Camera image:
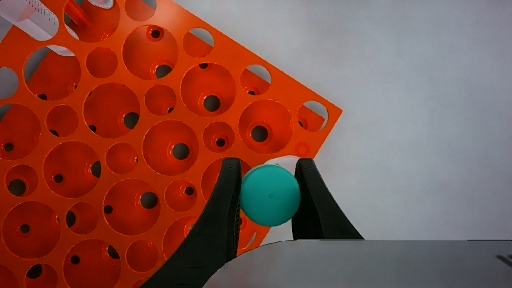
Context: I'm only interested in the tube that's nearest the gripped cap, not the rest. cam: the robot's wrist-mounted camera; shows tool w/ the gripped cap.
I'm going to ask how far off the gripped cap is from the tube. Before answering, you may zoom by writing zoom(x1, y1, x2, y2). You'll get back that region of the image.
zoom(180, 120, 330, 270)
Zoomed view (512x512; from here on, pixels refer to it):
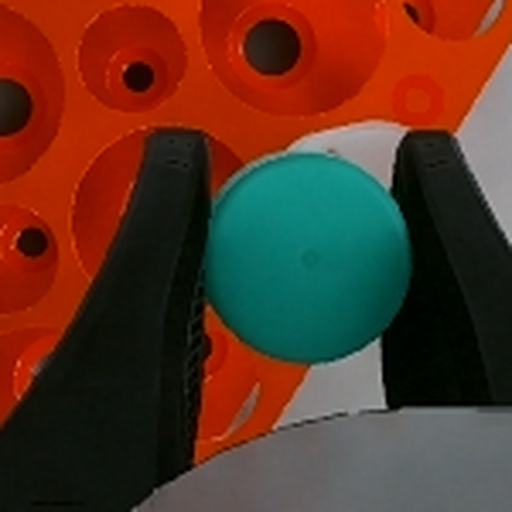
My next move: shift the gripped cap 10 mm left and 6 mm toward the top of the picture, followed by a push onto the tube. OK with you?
No. That move goes the wrong way. Move the gripped cap 10 mm right and 6 mm toward the top of the picture. Then slide it straight on.
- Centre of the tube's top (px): (377, 194)
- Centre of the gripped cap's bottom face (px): (300, 253)
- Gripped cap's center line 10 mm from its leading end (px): (308, 258)
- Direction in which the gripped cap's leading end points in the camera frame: [-0.04, 0.06, 1.00]
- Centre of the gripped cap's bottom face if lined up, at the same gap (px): (400, 197)
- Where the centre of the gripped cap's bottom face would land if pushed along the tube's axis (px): (288, 244)
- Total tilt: 1 degree
